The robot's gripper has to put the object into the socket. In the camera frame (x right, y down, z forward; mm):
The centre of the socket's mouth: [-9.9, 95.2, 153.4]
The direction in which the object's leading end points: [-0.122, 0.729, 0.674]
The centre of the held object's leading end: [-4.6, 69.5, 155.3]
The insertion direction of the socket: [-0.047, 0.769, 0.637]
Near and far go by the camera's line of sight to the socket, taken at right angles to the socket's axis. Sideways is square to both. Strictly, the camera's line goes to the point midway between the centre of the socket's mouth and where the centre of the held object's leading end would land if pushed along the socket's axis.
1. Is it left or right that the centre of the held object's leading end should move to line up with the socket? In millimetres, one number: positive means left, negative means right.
4.3
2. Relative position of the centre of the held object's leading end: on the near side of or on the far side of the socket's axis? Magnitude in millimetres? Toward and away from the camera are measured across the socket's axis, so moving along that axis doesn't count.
far side, 17.9 mm
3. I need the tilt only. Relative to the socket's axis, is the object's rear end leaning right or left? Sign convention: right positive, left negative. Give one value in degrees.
4.3
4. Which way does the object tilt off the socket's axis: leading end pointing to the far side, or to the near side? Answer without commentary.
far side
